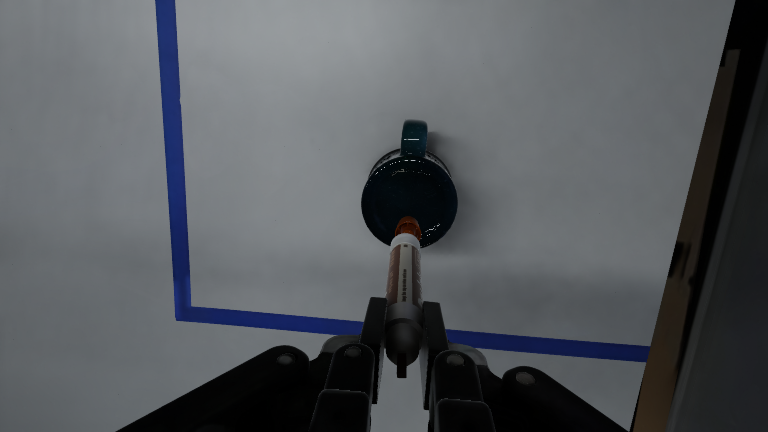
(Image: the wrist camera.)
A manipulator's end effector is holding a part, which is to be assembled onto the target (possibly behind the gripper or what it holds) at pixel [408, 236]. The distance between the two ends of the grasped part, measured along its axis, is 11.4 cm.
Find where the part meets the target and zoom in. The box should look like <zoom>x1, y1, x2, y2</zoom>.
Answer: <zoom>360, 190, 460, 290</zoom>
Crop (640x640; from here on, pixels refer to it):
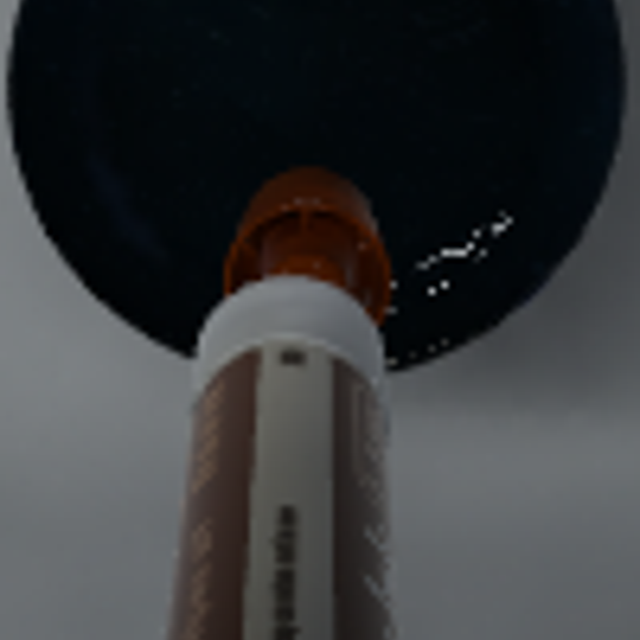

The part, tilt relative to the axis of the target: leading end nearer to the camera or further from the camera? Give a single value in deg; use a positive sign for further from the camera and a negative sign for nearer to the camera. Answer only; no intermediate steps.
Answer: -4

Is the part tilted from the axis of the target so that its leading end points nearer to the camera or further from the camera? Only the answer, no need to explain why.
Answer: nearer

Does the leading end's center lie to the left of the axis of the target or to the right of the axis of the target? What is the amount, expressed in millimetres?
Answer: left, 2 mm

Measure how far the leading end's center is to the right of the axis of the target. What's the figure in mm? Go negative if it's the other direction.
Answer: -2

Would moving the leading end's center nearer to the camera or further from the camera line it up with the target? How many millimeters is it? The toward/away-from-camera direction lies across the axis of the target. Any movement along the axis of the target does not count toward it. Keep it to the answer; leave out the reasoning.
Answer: 0 mm

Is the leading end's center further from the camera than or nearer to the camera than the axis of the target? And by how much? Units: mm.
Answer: 0 mm
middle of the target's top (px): (307, 299)
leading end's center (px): (290, 363)
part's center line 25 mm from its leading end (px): (287, 471)
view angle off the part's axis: 22°
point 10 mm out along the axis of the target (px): (307, 327)
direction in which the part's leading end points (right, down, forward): [0.06, -0.29, 0.95]
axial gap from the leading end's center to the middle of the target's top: 23 mm
